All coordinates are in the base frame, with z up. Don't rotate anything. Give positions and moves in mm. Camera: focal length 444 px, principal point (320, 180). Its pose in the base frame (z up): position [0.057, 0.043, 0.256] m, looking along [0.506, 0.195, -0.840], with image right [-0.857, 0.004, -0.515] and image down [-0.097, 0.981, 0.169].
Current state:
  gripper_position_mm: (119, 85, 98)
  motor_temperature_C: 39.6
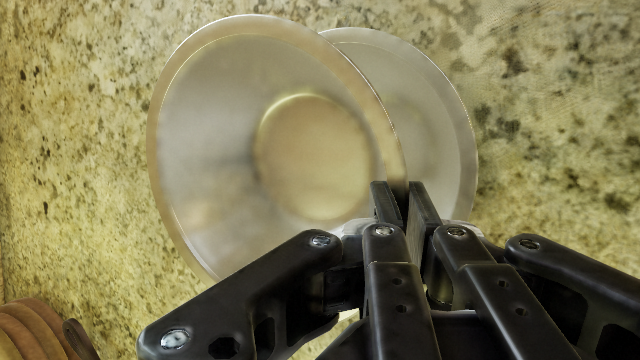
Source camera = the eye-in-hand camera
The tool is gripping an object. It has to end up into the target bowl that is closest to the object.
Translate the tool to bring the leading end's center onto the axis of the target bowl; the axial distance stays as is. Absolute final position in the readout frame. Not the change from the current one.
(107, 88, 98)
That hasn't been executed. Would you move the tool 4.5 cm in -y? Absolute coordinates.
(119, 40, 98)
